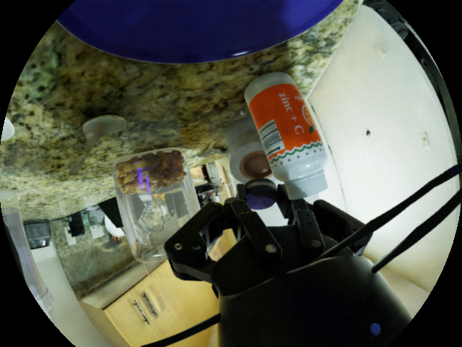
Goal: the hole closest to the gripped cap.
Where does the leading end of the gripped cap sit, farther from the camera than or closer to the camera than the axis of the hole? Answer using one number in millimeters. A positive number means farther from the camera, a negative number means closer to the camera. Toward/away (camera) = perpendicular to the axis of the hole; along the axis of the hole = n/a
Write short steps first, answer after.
Leading end at (259,189), hole at (259,166)
Gap along the axis ≈ 31.7 mm
Pushed straight in, it lands at (257,170)
Its miss has a component of 3.5 px farther from the camera
Scale that way ≈ 0.59 px/mm
Offset = 3.5 / 0.59 = 5.9 mm
=> 5.9

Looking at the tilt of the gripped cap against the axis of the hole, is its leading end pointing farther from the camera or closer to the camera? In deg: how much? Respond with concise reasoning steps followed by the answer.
If it were straight, the gripped cap would be seen about 50° from end-on
It's seen about 51° from end-on
Its back end leans 51 - 50 = 1° farther from the camera, so its leading end points closer to the camera
=> Closer, 1 degree

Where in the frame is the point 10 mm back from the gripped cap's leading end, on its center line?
(260,197)

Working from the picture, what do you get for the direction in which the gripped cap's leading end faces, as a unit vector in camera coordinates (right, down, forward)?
[0.02, -0.70, 0.71]

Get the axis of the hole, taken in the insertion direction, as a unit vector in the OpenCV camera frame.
[0.03, -0.70, 0.72]

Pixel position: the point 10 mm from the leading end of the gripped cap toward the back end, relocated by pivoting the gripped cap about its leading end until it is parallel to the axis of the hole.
(259,196)

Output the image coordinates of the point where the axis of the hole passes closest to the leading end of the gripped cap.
(261,186)
